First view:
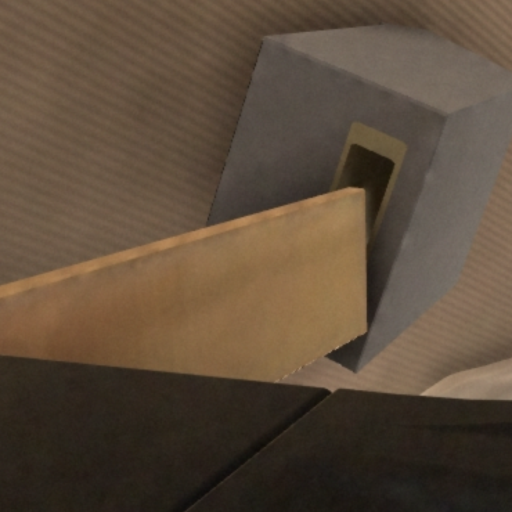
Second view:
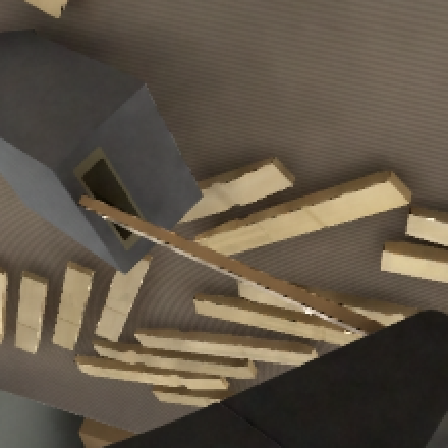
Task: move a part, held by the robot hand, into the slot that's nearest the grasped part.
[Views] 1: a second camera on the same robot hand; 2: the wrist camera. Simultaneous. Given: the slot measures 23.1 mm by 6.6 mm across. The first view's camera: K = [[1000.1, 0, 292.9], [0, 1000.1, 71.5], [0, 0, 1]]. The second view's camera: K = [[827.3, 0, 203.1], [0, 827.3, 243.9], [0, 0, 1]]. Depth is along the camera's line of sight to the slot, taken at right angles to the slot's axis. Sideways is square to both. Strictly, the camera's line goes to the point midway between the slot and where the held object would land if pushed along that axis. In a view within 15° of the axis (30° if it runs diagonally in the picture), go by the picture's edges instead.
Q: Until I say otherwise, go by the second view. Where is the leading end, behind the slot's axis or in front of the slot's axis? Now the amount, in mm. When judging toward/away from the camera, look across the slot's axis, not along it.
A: 2.9 mm in front
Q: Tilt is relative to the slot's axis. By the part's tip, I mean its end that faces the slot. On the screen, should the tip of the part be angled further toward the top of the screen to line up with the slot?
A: Yes
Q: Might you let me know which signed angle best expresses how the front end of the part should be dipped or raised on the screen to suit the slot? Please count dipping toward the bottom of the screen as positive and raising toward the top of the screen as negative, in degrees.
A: -6.0°
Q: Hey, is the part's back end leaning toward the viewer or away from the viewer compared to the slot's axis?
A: away
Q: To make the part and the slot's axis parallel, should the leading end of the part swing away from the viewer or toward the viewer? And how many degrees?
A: 1.8 deg away
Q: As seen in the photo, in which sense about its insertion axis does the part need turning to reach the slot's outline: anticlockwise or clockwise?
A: clockwise
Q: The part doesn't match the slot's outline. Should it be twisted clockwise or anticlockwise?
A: clockwise
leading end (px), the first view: [357, 259]
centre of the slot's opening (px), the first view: [347, 229]
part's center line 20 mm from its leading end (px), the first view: [273, 294]
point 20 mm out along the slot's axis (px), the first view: [279, 267]
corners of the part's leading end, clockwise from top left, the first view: [348, 186], [365, 188], [367, 333], [350, 330]
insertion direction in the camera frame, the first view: [0.44, -0.08, 0.89]
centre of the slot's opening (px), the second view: [113, 201]
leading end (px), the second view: [107, 213]
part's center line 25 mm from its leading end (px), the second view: [188, 249]
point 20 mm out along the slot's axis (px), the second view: [169, 235]
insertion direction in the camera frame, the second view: [-0.66, -0.40, 0.64]
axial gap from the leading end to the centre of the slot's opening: 3.5 mm
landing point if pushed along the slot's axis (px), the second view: [98, 207]
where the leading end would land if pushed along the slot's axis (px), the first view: [367, 253]
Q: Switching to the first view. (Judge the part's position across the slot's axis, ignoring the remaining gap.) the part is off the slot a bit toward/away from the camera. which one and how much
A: toward, 0.9 mm
